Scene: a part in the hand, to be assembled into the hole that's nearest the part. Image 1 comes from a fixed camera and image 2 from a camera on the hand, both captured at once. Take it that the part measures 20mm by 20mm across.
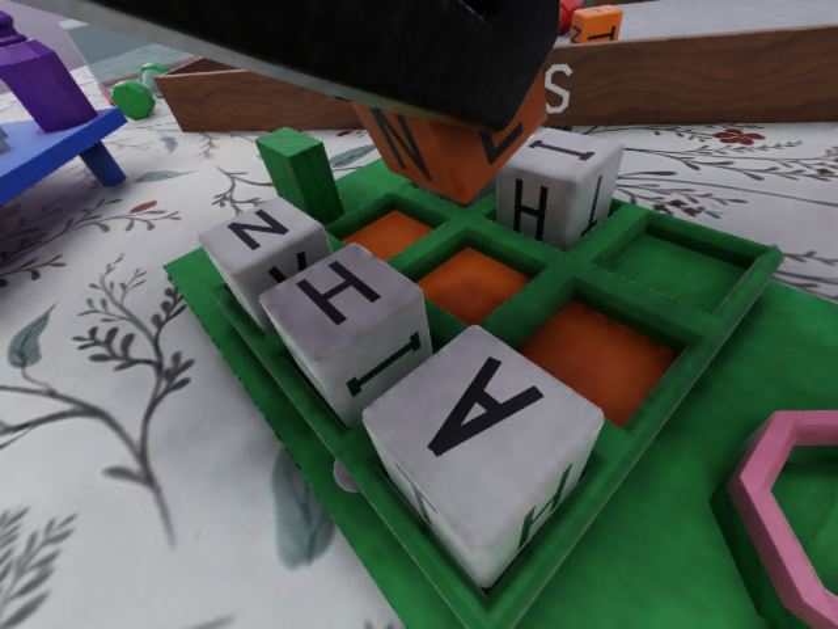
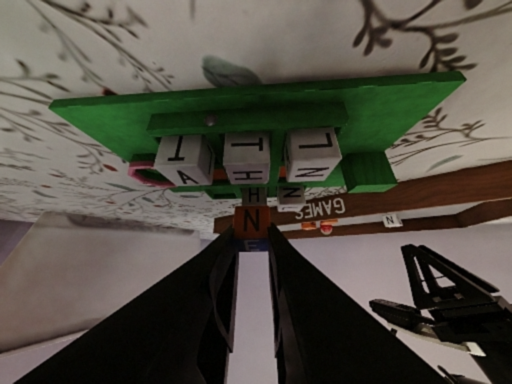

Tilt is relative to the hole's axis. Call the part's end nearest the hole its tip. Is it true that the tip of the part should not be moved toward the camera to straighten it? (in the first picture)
No
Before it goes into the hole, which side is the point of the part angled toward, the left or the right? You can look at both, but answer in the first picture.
It's angled toward the right.
